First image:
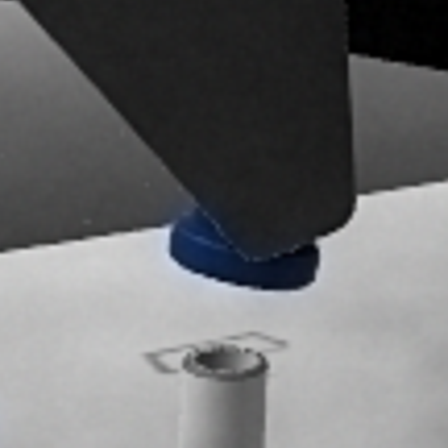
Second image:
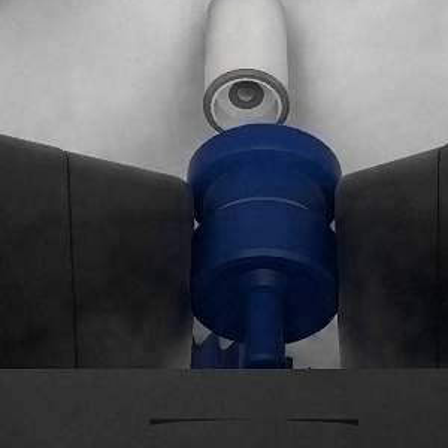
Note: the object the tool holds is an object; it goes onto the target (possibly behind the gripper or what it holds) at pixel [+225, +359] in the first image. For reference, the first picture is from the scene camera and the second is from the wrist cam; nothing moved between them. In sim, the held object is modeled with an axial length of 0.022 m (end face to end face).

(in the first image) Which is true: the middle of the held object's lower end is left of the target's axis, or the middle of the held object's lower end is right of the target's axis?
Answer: right
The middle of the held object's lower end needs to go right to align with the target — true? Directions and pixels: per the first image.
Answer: no
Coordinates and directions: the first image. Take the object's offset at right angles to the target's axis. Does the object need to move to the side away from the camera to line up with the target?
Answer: No
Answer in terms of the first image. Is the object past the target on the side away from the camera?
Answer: Yes
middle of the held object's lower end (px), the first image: (240, 267)
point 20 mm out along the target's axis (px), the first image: (228, 152)
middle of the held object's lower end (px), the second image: (264, 174)
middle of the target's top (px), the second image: (246, 107)
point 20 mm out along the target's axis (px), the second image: (246, 238)
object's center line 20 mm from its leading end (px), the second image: (263, 347)
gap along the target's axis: 8.5 mm
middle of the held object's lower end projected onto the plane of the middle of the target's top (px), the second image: (263, 121)
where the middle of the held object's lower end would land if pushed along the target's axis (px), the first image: (238, 352)
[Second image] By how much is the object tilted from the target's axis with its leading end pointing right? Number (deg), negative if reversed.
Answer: 1
